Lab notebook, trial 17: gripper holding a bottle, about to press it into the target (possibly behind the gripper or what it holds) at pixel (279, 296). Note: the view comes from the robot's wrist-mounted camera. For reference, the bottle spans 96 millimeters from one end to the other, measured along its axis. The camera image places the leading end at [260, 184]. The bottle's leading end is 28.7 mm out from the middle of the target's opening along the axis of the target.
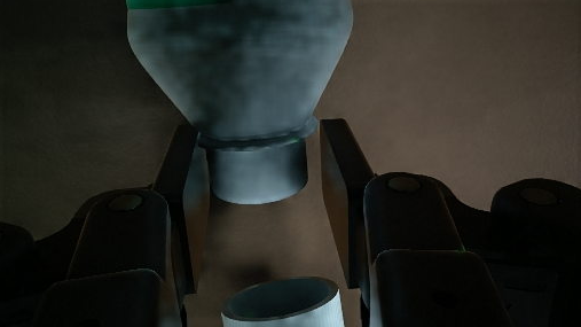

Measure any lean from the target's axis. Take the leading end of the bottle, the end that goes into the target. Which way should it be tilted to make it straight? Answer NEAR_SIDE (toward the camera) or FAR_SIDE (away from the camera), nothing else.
NEAR_SIDE
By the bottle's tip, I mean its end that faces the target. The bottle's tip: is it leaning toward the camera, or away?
away
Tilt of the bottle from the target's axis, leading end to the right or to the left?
left
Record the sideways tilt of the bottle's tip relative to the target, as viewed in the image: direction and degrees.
Left, 3°
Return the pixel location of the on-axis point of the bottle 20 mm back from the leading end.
[251, 105]
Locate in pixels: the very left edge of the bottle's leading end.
[212, 190]
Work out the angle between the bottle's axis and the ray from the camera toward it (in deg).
67
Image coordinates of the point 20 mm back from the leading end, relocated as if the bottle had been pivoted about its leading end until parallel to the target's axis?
[246, 104]
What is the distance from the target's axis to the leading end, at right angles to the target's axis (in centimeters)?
0.02
